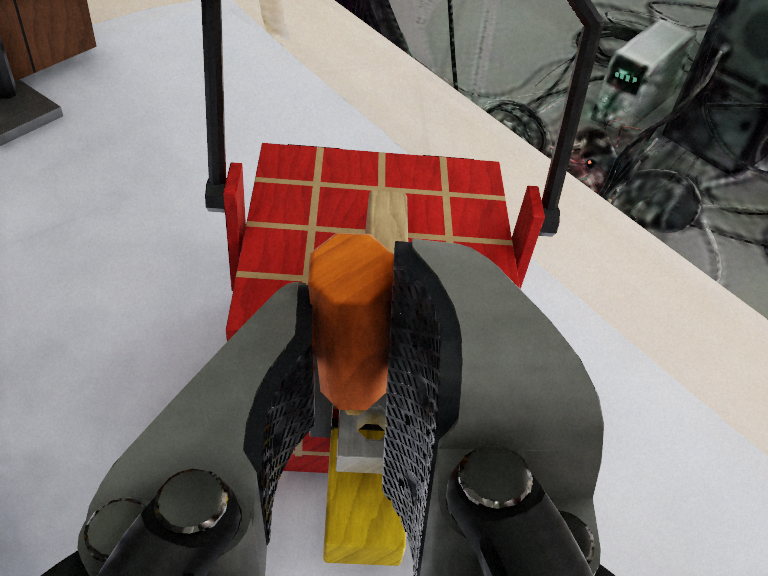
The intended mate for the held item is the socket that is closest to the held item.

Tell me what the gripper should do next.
Tilt the held item's rear end 2° to the right and 13° further from the camera, pivoting on its bottom. Move the held item 4.8 mm to the right and 2.6 mm further from the camera. Then slide it straight in.
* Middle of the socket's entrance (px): [373, 423]
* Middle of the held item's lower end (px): [354, 408]
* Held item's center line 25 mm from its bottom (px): [353, 360]
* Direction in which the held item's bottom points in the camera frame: [-0.03, 0.51, 0.86]
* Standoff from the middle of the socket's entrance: 9.0 mm
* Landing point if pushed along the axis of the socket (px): [351, 430]
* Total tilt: 13°
